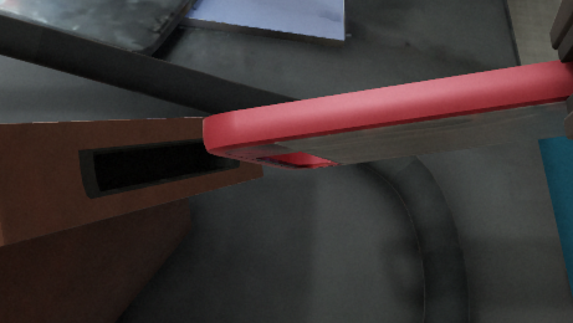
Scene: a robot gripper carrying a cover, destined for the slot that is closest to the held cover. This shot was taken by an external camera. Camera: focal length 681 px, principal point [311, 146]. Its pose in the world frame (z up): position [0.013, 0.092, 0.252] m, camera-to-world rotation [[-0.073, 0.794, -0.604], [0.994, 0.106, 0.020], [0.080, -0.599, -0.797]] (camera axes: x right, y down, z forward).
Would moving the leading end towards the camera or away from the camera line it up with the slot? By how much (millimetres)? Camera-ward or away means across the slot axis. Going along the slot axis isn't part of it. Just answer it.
9 mm away

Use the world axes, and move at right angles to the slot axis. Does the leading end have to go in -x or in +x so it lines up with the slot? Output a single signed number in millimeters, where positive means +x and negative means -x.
-6

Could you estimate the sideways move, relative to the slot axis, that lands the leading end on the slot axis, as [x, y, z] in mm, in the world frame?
[-6.0, 2.7, -5.9]

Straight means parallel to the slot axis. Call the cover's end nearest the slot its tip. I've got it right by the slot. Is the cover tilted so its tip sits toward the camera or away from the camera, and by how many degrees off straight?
Tip toward the camera, 4.0°

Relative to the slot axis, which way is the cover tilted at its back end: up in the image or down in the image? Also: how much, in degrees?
1.2° down

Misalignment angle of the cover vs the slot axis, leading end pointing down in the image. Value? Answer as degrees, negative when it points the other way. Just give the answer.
-1.2

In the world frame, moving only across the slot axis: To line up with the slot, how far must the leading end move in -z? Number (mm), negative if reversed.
6

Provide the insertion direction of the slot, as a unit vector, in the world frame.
[0.00, -0.91, -0.41]

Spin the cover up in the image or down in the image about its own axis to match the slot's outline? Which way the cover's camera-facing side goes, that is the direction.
down

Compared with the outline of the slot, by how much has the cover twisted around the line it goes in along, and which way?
Clockwise, 8.0°.

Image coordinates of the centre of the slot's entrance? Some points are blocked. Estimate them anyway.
[176, 160]

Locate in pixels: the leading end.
[249, 150]

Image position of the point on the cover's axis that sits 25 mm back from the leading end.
[344, 137]

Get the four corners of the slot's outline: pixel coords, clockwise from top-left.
[91, 151], [229, 137], [234, 166], [98, 194]

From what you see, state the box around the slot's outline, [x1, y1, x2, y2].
[91, 137, 234, 194]

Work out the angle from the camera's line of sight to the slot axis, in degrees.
60.7

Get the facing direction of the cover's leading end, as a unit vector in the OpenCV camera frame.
[-0.96, 0.13, 0.24]

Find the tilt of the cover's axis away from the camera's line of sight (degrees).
70.8

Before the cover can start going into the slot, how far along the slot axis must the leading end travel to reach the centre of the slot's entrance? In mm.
26 mm

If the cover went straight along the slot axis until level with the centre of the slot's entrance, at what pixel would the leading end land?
[160, 164]

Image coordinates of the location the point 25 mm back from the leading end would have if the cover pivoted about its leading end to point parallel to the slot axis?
[342, 135]
